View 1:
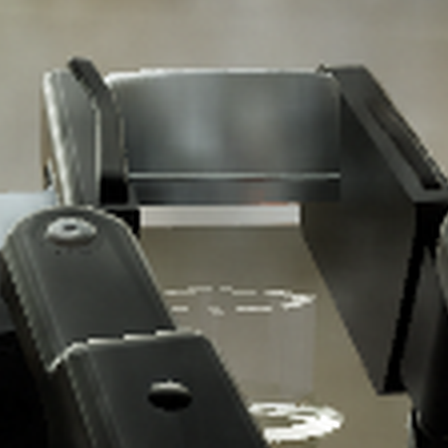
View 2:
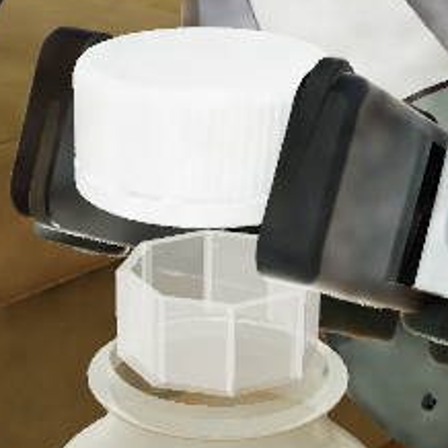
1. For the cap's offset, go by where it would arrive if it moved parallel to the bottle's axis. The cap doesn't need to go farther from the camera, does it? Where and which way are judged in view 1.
No, it doesn't.

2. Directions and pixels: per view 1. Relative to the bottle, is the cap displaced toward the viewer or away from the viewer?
Away from the viewer
